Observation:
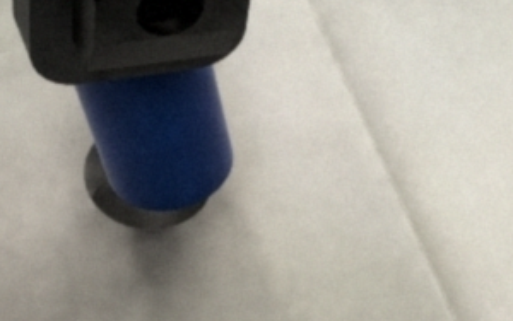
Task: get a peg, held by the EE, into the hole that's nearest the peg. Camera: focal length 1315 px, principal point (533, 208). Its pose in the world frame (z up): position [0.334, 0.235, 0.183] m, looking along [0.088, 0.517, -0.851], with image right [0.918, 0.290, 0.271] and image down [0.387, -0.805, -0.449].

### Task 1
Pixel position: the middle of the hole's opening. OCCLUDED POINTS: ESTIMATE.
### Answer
(150, 172)
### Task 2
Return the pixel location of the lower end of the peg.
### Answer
(171, 163)
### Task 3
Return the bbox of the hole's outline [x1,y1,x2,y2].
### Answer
[84, 119, 214, 229]
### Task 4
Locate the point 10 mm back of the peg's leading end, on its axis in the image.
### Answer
(156, 113)
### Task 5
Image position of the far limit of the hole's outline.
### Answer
(153, 118)
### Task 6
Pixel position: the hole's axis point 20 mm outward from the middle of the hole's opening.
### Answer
(154, 95)
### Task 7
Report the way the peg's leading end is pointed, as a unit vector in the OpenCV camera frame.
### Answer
[-0.04, 0.60, 0.80]
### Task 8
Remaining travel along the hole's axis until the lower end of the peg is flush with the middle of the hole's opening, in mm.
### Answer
7 mm
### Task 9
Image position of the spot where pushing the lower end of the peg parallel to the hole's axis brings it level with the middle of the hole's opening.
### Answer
(169, 189)
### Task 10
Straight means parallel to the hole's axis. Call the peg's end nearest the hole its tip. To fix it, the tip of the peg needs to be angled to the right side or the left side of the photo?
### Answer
It needs to be angled to the left side.
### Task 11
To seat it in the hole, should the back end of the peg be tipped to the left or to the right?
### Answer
right
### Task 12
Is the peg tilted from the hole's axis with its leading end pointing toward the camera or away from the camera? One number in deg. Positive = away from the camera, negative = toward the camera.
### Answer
-10.0
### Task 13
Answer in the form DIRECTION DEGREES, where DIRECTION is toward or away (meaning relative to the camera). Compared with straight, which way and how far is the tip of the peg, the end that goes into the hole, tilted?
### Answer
toward 10.0
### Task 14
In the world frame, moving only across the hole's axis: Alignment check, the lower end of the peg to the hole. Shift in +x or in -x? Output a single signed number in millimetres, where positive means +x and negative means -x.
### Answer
-3
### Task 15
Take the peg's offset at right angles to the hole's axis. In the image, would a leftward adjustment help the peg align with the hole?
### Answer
Yes
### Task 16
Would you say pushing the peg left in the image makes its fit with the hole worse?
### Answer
No
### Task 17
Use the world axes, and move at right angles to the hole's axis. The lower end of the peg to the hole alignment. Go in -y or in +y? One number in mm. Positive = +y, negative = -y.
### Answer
+1
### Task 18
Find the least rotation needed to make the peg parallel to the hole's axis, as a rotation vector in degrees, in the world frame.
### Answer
[4, 16, 0]
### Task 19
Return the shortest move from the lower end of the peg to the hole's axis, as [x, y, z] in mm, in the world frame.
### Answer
[-3.3, 1.3, 0.0]
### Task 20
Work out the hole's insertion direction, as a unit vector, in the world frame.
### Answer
[0.00, 0.00, -1.00]
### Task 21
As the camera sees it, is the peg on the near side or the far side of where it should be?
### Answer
the near side
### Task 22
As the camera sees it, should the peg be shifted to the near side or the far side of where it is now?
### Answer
the far side
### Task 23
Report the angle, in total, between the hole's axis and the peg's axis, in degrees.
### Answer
16.1 degrees
